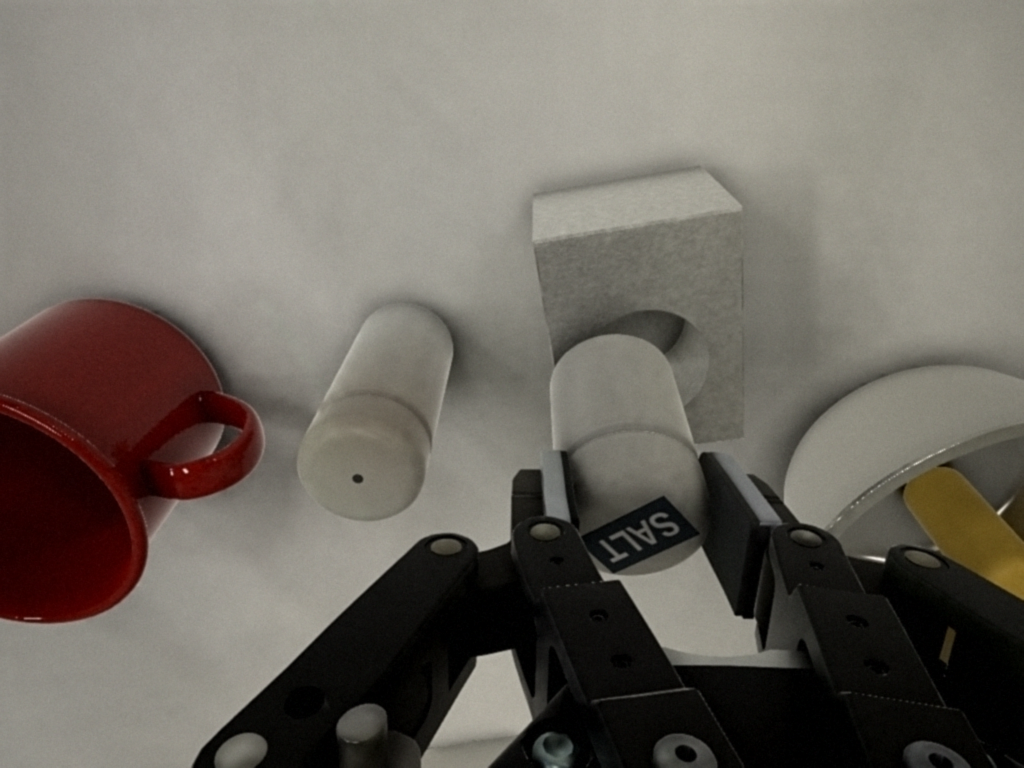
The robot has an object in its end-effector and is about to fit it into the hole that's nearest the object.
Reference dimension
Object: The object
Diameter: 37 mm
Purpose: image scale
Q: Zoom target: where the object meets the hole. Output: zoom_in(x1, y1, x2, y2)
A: zoom_in(380, 230, 710, 560)
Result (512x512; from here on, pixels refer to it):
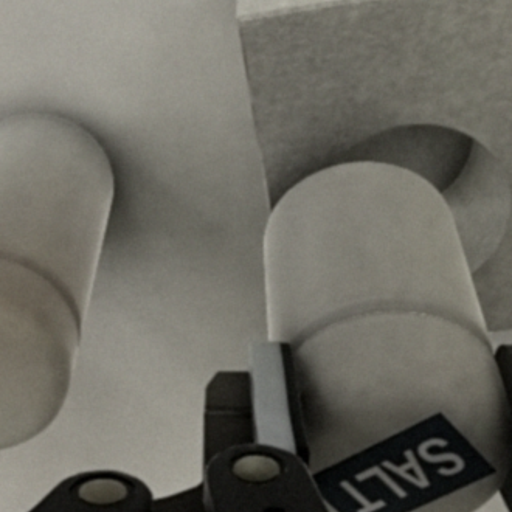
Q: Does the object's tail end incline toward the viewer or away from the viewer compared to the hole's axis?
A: away
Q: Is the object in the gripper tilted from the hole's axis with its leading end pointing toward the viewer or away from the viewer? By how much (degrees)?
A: 8° toward
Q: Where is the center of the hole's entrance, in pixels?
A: (411, 213)
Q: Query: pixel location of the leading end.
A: (357, 234)
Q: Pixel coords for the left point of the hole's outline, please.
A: (317, 237)
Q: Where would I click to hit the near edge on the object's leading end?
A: (336, 160)
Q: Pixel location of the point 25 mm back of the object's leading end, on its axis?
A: (371, 319)
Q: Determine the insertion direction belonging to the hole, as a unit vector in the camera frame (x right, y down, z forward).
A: [0.03, -0.49, 0.87]
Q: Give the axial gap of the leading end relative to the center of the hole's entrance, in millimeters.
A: 4.1
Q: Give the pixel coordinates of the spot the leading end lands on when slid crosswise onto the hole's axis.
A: (414, 223)
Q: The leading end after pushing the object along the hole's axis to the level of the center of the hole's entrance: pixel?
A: (355, 224)
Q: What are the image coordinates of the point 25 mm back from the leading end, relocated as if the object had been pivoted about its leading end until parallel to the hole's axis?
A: (371, 304)
